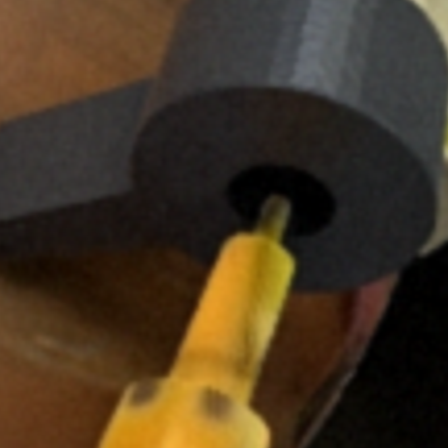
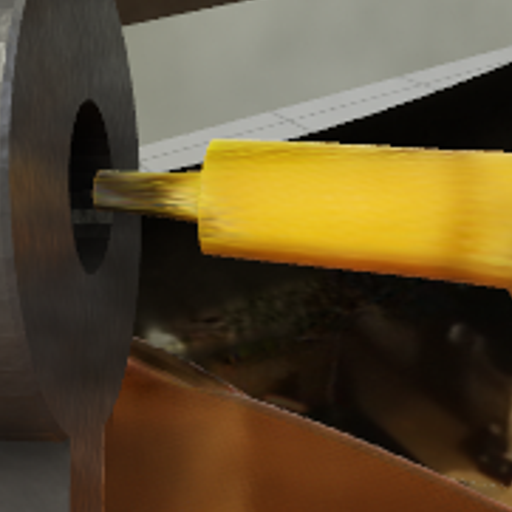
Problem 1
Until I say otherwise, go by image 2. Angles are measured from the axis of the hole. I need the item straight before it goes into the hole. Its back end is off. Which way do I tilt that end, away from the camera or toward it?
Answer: Away from the camera.
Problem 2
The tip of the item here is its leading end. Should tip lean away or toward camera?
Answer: toward
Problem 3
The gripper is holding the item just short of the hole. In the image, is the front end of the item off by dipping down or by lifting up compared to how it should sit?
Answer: up
